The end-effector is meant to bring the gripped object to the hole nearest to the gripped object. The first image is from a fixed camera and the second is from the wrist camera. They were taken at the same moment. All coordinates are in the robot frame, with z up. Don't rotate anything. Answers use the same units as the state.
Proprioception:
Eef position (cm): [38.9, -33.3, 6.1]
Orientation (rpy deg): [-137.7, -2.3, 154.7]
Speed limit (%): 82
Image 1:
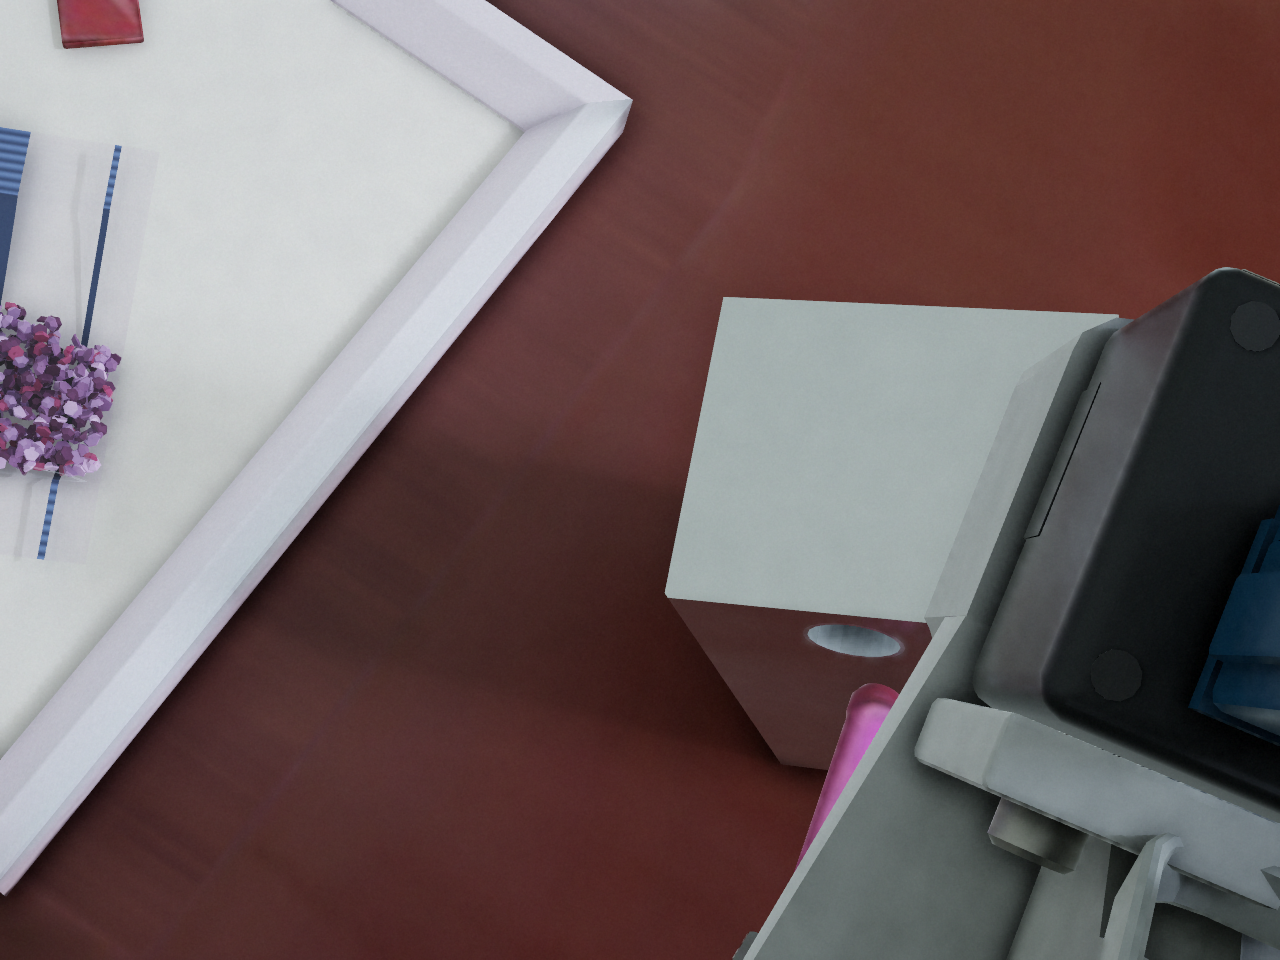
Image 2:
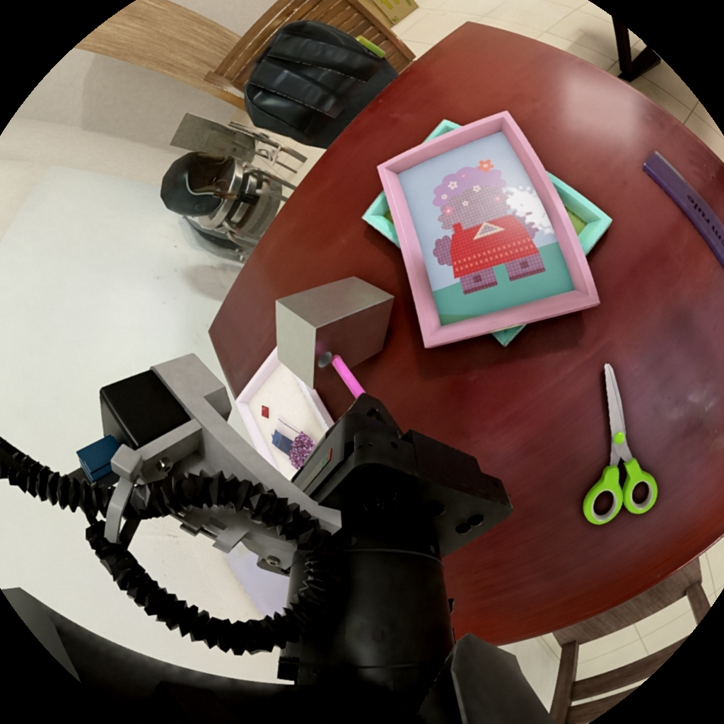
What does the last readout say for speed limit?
82%
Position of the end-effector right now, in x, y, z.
[38.9, -33.3, 6.1]
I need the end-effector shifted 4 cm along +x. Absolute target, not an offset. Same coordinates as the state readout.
[42.9, -33.3, 6.1]
